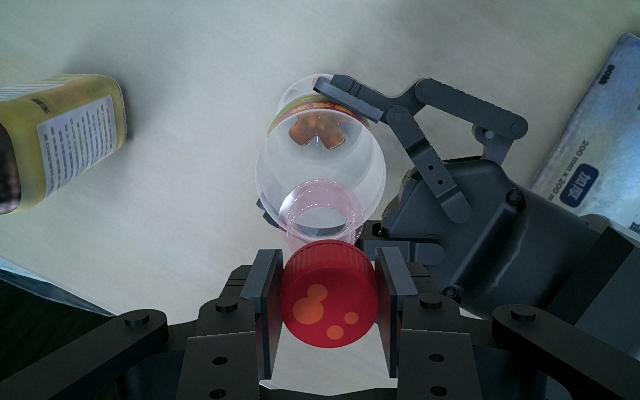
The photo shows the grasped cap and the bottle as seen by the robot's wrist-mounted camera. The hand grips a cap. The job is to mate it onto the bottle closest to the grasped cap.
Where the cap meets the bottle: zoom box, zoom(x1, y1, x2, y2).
zoom(260, 150, 480, 370)
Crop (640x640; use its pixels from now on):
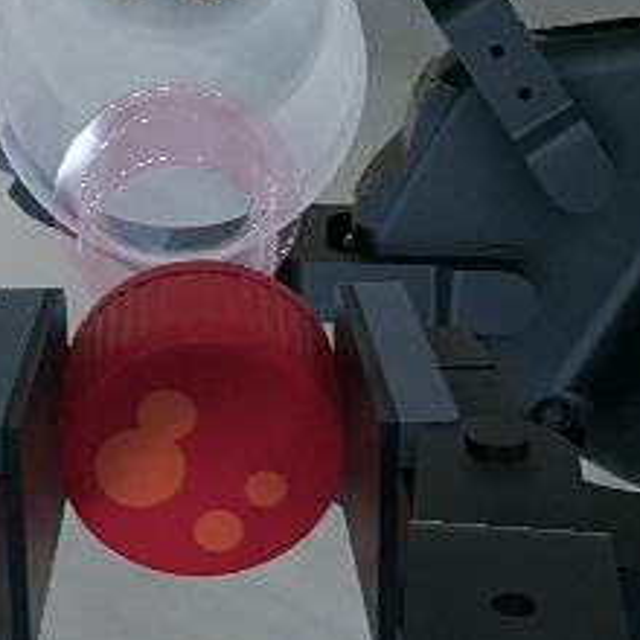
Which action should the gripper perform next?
Shift the cap 1.7 mm left and 4.4 mm closer to the camera. Then slide it straight on.
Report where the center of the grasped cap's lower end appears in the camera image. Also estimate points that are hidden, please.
[200, 382]
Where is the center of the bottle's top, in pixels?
[177, 249]
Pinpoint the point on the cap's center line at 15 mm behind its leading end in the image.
[202, 457]
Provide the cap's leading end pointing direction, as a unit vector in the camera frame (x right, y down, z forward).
[0.00, -0.34, 0.94]
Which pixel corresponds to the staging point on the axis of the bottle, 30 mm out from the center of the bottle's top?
[183, 365]
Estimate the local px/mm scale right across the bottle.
8.1
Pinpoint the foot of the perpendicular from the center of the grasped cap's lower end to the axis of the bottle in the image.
[182, 347]
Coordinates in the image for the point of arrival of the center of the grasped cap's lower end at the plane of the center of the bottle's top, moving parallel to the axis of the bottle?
[193, 281]
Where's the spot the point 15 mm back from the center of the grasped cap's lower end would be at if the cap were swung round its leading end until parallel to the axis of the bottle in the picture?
[205, 456]
